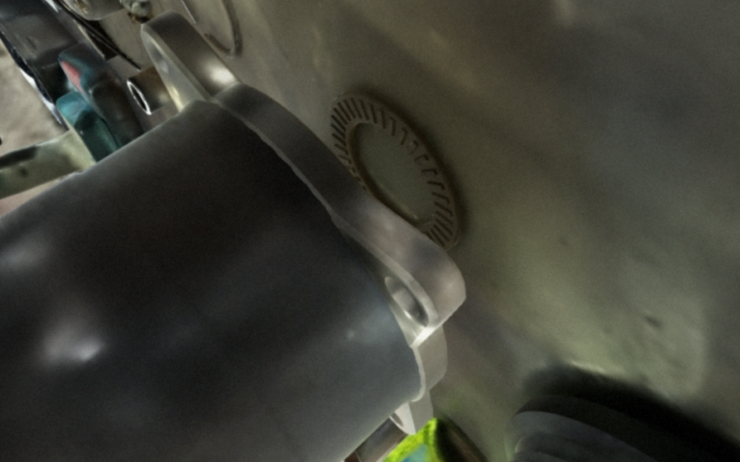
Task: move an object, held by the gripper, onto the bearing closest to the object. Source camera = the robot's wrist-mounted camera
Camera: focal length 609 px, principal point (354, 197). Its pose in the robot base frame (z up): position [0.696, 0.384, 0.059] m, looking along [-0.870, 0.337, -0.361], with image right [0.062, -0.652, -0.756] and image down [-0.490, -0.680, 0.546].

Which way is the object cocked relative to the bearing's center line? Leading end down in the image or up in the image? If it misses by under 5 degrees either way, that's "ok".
ok

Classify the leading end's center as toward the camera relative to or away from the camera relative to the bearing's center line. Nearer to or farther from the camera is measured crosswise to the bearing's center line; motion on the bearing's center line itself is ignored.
away

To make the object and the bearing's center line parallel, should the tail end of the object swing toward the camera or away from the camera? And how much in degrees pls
0 degrees

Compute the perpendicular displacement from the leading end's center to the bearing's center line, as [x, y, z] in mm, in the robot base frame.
[2.9, -0.7, 0.0]

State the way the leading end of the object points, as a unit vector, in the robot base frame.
[0.01, 0.01, -1.00]

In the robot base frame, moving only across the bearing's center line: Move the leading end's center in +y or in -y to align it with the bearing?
-y

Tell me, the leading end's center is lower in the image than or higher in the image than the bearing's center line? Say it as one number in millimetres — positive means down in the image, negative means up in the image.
+0.4

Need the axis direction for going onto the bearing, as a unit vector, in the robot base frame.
[0.00, 0.00, -1.00]

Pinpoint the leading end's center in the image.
(313, 232)

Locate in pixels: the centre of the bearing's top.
(386, 177)

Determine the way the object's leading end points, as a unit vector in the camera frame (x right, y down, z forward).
[0.75, -0.56, 0.35]

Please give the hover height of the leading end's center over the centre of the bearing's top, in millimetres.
32.2 mm

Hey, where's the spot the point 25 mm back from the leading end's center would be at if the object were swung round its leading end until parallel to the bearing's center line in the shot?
(252, 276)

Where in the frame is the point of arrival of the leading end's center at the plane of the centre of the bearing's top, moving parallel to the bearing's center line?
(384, 180)
